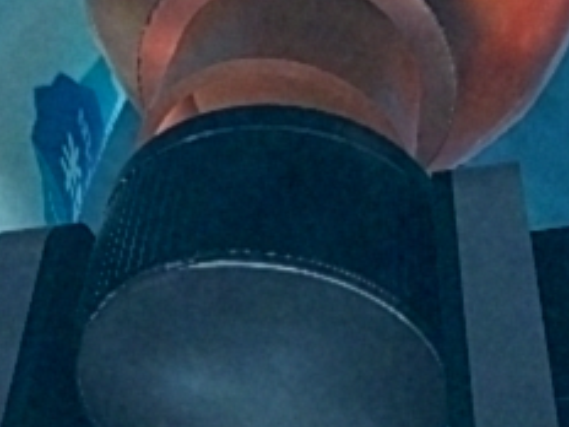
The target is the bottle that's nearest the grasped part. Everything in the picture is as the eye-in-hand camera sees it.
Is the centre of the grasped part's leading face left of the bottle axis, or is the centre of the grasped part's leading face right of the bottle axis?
Right

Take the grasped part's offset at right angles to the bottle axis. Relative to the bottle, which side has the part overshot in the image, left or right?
Right

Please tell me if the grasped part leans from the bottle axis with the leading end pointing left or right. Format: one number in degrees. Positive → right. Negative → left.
-5

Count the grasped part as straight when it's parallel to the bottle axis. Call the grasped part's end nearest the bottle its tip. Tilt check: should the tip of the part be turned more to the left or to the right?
right

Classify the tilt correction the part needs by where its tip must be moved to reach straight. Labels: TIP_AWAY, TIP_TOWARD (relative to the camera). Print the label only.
TIP_AWAY

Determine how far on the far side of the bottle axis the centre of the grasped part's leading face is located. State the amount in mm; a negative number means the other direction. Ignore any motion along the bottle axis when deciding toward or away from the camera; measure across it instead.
+1.9
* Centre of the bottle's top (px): (271, 182)
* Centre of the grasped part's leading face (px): (277, 243)
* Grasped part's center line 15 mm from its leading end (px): (262, 377)
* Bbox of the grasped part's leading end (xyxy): [104, 102, 451, 358]
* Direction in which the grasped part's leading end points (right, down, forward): [0.07, -0.66, 0.75]
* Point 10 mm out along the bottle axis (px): (253, 251)
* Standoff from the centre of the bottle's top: 5.8 mm
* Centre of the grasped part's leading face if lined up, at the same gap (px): (261, 221)
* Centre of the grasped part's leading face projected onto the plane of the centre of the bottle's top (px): (286, 203)
